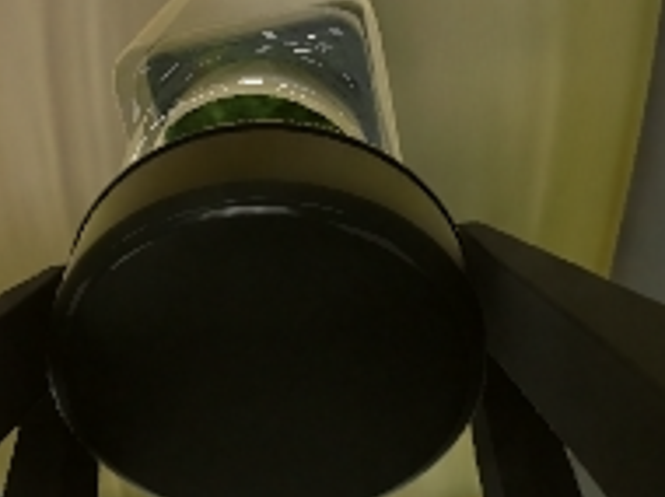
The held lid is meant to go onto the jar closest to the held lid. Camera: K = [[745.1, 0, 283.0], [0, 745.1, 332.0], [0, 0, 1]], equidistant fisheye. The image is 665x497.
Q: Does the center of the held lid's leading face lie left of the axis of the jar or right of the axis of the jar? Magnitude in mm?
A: 3.5 mm right
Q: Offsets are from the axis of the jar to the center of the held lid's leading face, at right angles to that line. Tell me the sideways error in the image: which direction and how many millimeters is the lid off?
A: Right, 3.5 mm
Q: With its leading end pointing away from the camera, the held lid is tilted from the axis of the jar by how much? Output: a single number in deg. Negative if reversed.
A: -1.8
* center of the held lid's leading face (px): (268, 308)
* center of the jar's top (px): (253, 209)
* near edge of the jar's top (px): (272, 75)
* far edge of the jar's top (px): (237, 321)
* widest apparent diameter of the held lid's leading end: 401 px
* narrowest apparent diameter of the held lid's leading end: 326 px
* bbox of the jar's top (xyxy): [117, 75, 394, 322]
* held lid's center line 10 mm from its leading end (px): (266, 370)
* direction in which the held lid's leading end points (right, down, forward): [0.00, -0.63, 0.78]
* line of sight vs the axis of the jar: 27.7 degrees
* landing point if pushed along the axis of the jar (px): (279, 209)
